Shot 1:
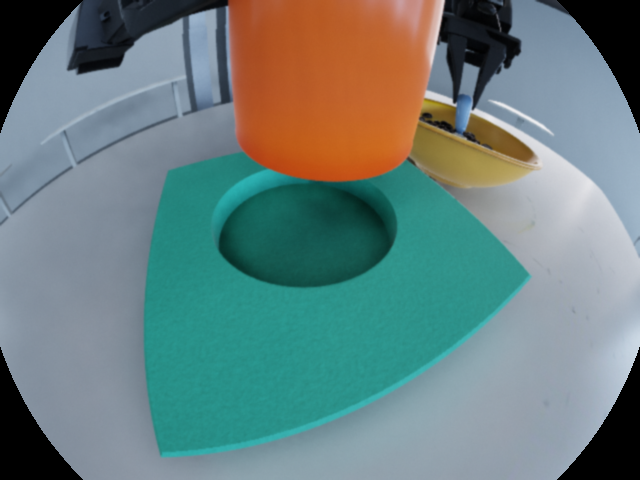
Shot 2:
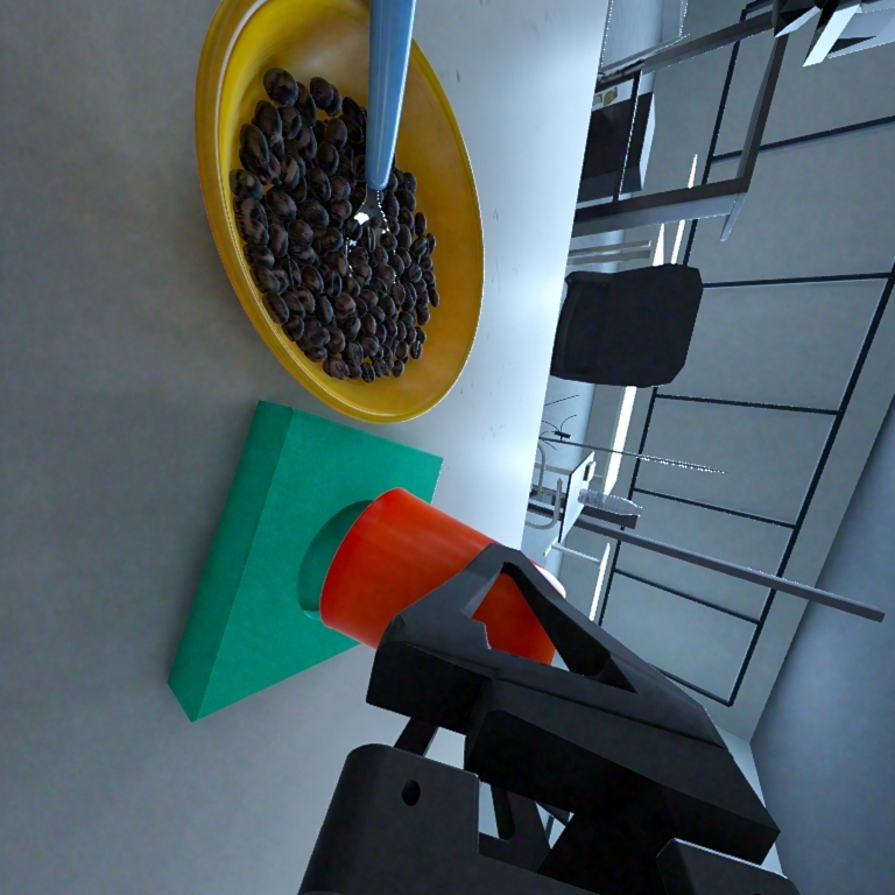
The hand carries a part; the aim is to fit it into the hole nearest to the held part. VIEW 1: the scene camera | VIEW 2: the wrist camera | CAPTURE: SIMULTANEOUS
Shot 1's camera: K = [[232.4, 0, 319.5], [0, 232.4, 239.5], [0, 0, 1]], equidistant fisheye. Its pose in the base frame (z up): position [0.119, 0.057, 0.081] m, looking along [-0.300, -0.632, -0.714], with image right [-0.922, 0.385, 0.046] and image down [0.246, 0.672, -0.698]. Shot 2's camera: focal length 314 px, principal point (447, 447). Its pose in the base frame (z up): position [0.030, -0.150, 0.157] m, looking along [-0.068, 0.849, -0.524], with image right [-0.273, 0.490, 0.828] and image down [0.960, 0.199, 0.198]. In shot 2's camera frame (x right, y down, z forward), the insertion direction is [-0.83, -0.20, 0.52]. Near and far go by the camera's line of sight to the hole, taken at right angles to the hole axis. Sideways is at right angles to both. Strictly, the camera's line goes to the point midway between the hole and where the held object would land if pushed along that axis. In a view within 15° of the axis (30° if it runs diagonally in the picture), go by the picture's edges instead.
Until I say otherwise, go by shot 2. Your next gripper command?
Swing the part's back end 15 degrees toward the camera, pivoting on its leading end. Move the part 7 mm down in the image and 23 mm away from the camera. Then slide it straight in.
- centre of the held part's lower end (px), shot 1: (325, 120)
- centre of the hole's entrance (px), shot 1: (304, 207)
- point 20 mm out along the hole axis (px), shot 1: (304, 158)
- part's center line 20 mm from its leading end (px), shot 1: (329, 74)
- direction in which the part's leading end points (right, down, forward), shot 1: [-0.05, 0.49, 0.87]
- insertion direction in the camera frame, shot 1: [-0.05, 0.70, 0.71]
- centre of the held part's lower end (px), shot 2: (372, 553)
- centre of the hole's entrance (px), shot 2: (353, 558)
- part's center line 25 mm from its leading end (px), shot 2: (415, 576)
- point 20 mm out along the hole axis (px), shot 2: (378, 572)
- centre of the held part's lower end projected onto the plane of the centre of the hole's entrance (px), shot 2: (337, 534)
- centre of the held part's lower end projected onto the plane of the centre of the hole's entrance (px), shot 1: (321, 177)
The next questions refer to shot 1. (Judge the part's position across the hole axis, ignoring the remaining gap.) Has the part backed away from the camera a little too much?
Yes
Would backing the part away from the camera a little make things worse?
Yes
